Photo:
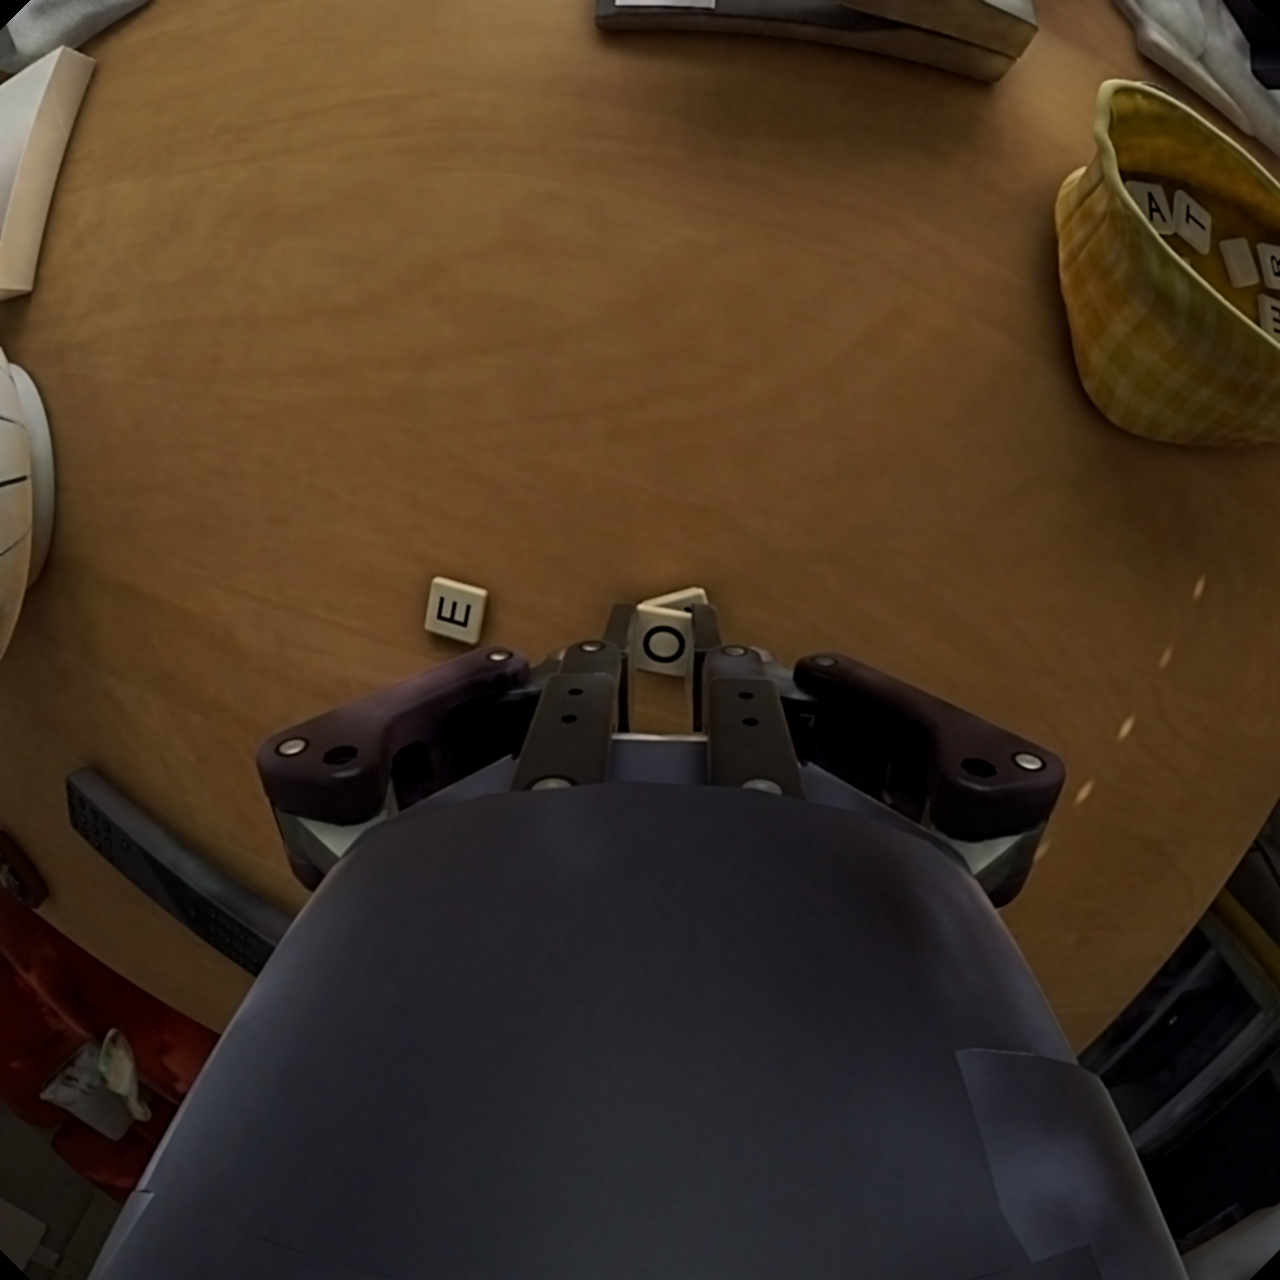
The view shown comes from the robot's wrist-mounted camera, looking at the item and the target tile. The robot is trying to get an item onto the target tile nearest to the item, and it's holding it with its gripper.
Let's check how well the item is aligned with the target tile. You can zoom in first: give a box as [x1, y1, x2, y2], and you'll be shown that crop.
[580, 530, 790, 740]
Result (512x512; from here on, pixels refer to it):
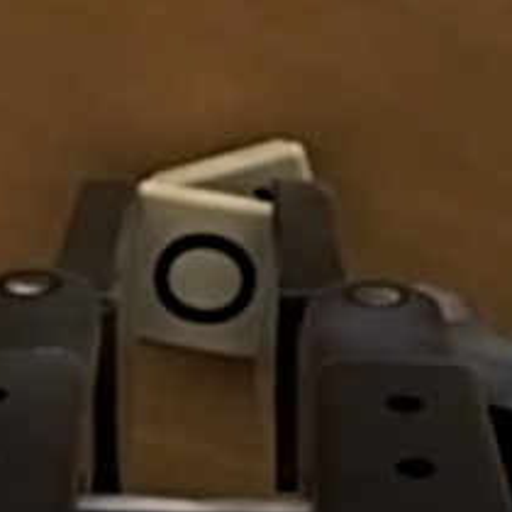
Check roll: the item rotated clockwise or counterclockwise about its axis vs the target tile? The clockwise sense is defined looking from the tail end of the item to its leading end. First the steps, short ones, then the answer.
Across its leading end, its midline runs from (125, 254) to (284, 283)
Matched to the target tile, that would run from (127, 290) to (282, 247)
So it's rolled about 27° clockwise
=> Clockwise
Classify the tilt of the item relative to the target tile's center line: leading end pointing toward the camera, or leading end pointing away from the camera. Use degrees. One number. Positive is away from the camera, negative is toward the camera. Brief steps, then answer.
Leading end at (204, 268)
10 mm back along its center line: (203, 293)
If it were straight, that would be at (203, 299)
The difference has a component of 5.7 px toward the camera
At about 8.52 px/mm, that's 5.7 / 8.52 = 0.7 mm
Its tail end leans asin(0.7 / 10) = 4° that way, so its leading end points away from the camera
=> 4
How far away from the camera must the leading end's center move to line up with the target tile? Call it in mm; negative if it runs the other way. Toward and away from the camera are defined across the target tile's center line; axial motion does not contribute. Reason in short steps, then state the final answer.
Leading end at (204, 268), target tile at (248, 236)
Gap along the axis ≈ 12.9 mm
Pushed straight on, it lands at (205, 234)
Its miss has a component of 2.7 px toward the camera
Scale that way ≈ 7.63 px/mm
Offset = 2.7 / 7.63 = 0.4 mm
=> 0.4
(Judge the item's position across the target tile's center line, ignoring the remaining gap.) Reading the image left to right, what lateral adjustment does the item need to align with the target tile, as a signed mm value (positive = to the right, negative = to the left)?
+5.3 mm
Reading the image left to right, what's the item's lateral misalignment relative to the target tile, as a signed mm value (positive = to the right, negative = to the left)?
-5.3 mm
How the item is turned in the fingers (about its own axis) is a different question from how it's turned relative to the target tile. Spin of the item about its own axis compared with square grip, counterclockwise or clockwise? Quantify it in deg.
9° clockwise
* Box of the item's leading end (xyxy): [112, 176, 299, 358]
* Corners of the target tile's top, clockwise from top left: (154, 186), (302, 145), (340, 285), (197, 323)
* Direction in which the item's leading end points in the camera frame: [0.05, -0.27, 0.96]
